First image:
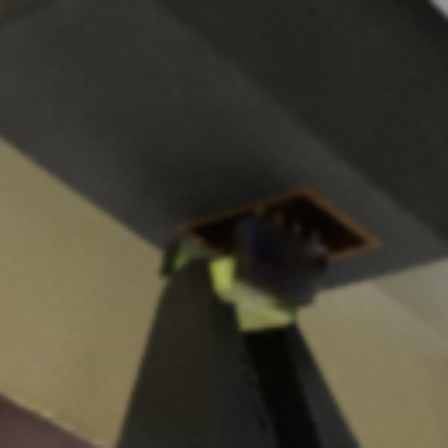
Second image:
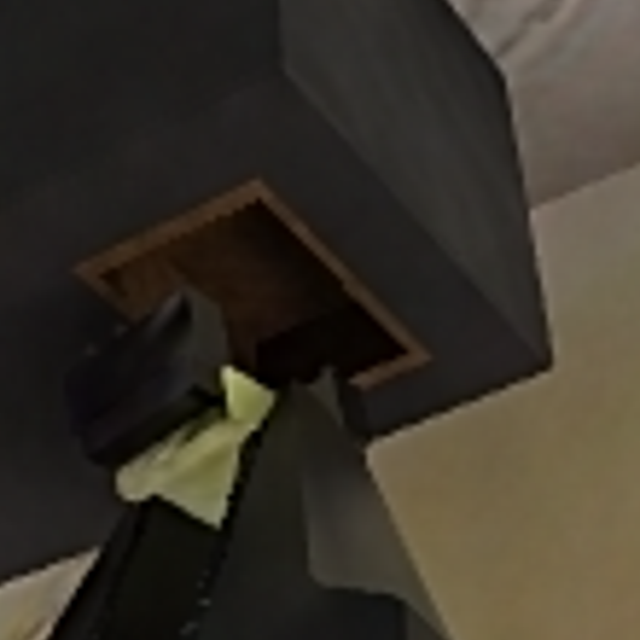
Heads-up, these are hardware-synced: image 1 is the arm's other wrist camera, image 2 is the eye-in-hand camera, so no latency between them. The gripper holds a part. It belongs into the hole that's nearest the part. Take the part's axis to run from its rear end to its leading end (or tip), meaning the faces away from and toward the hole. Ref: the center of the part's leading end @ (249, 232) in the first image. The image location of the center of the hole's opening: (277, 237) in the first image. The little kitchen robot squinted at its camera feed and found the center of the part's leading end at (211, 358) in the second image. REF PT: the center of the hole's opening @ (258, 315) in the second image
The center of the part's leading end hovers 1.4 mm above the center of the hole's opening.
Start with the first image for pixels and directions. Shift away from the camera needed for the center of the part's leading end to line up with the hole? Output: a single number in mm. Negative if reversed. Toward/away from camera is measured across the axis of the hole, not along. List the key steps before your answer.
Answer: The first image: leading end at (249, 232), hole at (277, 237)
The second image: leading end at (211, 358), hole at (258, 315)
Let g be the gap along the axis, d the offset away from the first image's camera, and s the offset to the right in the first image
s ≈ -3.2 mm
In the first image it looks 0.1 mm out along the axis: 0.87 g + 0.49 d + 0.01 s = 0.1
In the second image it looks -3.1 mm across the axis (right is positive): 0.96 d + 0.27 s = -3.1
Solving: g = 1.5 mm, d = -2.3 mm
Answer: 2.3
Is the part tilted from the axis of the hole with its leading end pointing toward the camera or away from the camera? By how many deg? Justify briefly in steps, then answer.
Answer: If it were straight, the part would be seen about 61° from end-on
It's seen about 68° from end-on
Its rear end leans 68 - 61 = 7° away from the camera, so its leading end points toward the camera
Answer: toward, 7°
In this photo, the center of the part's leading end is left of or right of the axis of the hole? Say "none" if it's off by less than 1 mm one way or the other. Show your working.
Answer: Leading end at (249, 232), hole at (277, 237)
Gap along the axis ≈ 1.4 mm
Pushed straight in, it lands at (251, 221)
Its miss has a component of 28.1 px left
Scale that way ≈ 8.9 px/mm
Offset = 28.1 / 8.9 = 3.2 mm
Answer: left
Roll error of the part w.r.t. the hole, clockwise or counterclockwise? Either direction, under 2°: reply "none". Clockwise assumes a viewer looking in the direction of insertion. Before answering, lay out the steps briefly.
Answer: Across its leading end, its midline runs from (219, 218) to (278, 245)
Matched to the hole, that would run from (223, 217) to (274, 246)
So it's rolled about 8° counterclockwise
Answer: counterclockwise
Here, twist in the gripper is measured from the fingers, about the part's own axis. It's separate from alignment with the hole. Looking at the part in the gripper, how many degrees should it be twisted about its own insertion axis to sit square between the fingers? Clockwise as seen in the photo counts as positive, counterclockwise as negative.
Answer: 5°
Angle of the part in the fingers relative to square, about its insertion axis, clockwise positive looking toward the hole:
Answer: -5°
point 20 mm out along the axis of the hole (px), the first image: (241, 395)
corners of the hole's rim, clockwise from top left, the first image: (187, 229), (303, 193), (370, 244), (254, 275)
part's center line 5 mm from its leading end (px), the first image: (240, 272)
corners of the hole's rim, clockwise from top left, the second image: (97, 275), (258, 199), (410, 352), (258, 415)
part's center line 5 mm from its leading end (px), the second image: (223, 422)
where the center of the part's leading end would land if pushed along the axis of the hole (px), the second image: (211, 341)
